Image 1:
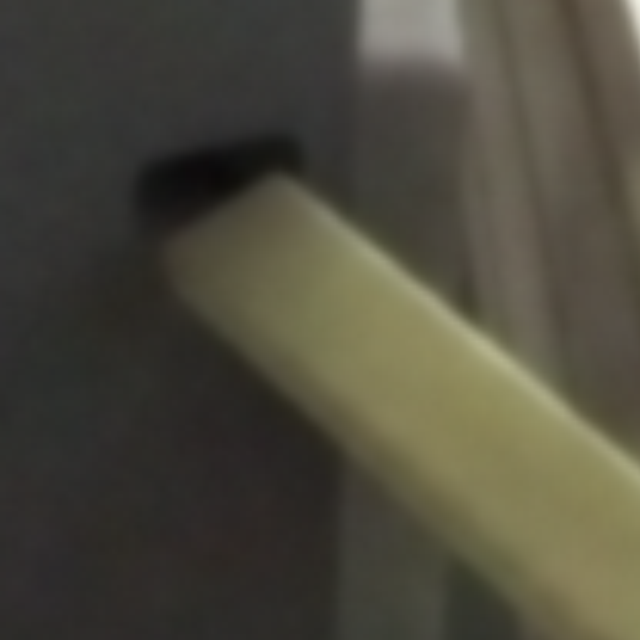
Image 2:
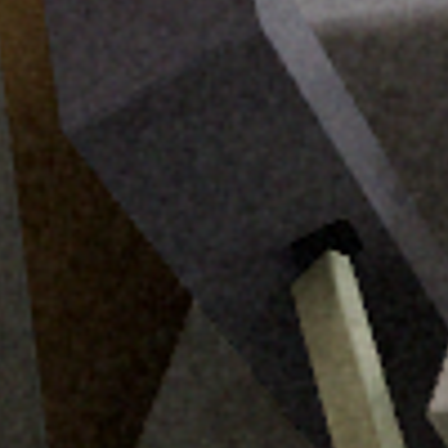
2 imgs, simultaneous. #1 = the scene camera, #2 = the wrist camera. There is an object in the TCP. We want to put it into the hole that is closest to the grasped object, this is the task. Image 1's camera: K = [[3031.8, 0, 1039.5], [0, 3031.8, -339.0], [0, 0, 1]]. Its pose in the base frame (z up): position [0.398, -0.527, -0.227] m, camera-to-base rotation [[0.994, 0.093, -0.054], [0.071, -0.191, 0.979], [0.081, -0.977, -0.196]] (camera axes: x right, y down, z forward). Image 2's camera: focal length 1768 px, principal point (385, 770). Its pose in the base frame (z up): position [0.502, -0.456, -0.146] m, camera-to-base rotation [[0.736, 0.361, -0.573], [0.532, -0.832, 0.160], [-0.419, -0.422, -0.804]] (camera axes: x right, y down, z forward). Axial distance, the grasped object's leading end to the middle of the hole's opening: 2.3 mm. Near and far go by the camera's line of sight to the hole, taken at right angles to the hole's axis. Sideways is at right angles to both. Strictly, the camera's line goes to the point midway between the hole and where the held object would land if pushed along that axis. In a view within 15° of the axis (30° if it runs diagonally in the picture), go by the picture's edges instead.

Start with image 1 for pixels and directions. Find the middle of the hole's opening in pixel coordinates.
(219, 199)
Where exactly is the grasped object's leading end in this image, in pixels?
(225, 228)
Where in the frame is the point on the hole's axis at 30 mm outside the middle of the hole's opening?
(530, 398)
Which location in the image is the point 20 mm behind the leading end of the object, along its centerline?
(420, 399)
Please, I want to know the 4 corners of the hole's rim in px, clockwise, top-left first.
(134, 163), (303, 128), (299, 233), (131, 273)
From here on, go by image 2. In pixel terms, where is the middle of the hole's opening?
(319, 251)
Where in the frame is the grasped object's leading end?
(319, 270)
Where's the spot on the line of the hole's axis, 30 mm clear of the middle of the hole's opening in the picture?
(363, 425)
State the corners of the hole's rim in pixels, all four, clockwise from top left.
(271, 253), (345, 215), (367, 249), (294, 286)
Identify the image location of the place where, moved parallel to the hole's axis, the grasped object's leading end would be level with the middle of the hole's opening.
(315, 258)
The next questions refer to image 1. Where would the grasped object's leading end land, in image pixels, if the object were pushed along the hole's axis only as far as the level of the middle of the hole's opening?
(204, 214)
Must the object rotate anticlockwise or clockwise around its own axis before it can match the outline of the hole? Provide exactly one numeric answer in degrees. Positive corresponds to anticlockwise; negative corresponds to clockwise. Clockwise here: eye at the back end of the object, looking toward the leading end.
-24
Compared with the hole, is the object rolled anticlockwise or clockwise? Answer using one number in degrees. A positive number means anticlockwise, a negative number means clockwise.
24
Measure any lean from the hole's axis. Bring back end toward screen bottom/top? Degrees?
Toward screen top, 5°
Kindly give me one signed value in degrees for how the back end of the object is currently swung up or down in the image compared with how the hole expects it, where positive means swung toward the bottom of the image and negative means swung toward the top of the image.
+5°
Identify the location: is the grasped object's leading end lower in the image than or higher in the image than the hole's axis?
lower
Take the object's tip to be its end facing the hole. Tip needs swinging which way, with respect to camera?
Away from the camera.
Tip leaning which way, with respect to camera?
Toward the camera.
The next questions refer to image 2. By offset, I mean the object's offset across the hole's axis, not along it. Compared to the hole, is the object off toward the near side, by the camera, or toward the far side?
Toward the far side, 0.9 mm.
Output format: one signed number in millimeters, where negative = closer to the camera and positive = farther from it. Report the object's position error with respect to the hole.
0.9
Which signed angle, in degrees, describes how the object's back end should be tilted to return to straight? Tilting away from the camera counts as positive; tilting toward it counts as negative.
-6°
